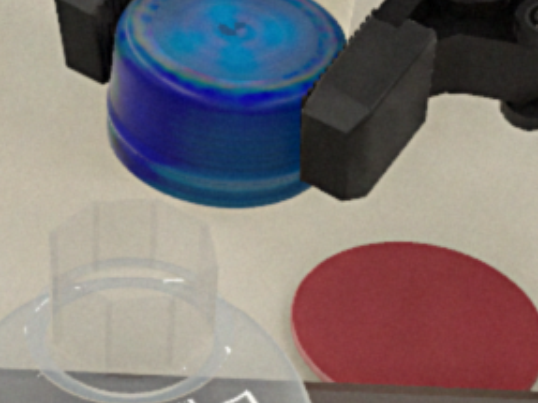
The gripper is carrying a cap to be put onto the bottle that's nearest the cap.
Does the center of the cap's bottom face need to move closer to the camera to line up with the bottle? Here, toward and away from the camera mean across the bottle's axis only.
No
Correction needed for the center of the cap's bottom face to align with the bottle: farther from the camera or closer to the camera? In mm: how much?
5.3 mm farther
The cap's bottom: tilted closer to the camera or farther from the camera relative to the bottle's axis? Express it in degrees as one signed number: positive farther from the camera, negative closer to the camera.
3
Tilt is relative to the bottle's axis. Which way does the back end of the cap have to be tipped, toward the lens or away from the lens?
Away from the lens
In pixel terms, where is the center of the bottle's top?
[132, 249]
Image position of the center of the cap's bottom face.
[221, 134]
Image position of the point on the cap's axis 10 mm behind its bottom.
[229, 75]
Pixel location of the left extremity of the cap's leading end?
[105, 124]
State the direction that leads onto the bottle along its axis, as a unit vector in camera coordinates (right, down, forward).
[-0.07, 0.83, 0.56]
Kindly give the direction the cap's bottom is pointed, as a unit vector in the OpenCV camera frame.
[-0.12, 0.79, 0.60]
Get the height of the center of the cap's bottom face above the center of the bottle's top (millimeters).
25.3
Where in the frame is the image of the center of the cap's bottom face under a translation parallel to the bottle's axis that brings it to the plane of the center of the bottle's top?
[211, 276]
